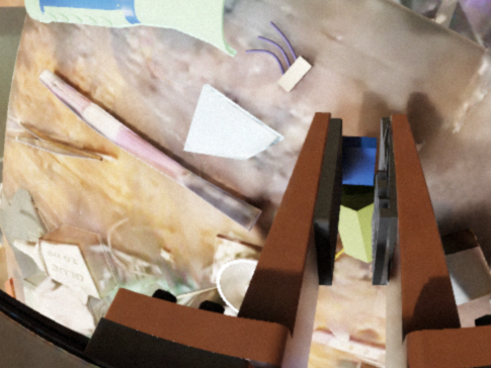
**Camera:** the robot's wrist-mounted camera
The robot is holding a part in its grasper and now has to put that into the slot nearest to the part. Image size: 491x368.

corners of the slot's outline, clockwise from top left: [342, 185], [374, 182], [374, 192], [341, 195]

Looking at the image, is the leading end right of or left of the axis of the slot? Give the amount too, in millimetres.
right, 0.3 mm

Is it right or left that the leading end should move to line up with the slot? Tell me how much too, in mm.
left, 0.3 mm

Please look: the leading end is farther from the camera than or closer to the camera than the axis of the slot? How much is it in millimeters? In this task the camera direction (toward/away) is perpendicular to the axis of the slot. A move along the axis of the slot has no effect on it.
closer, 2.0 mm

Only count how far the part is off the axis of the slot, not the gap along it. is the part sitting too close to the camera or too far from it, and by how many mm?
too close to the camera, 2.0 mm
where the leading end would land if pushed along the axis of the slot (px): [359, 193]
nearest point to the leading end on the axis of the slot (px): [355, 175]

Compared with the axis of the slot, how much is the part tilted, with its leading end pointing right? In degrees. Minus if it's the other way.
-7

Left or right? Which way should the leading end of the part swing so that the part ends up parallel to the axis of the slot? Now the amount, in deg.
right, 7°
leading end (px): [357, 179]
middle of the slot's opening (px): [358, 189]
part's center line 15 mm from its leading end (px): [357, 148]

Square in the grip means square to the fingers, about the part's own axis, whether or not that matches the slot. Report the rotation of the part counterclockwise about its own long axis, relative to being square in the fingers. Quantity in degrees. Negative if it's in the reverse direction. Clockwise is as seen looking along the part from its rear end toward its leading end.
-2

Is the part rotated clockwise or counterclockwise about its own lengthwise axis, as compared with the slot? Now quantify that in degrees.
clockwise, 2°

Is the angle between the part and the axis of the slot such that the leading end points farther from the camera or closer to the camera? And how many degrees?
farther, 13°
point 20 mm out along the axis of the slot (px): [348, 141]
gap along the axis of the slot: 6.2 mm
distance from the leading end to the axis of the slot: 2.0 mm
